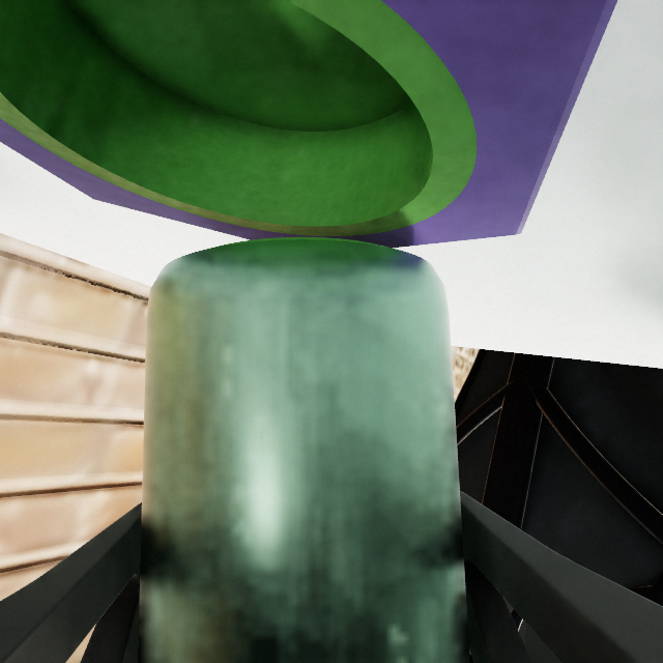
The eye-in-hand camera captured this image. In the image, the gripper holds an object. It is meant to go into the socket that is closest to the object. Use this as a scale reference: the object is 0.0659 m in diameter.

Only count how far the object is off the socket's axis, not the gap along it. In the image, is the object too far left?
No

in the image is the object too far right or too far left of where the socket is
too far right

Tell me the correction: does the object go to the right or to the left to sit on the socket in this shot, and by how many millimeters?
To the left, 19.6 millimeters

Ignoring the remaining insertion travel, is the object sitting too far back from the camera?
Yes.

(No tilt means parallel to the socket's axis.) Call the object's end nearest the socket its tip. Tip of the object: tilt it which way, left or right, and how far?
11.5° to the right

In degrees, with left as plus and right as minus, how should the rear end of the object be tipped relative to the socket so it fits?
+11.5°

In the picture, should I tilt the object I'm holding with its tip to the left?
No
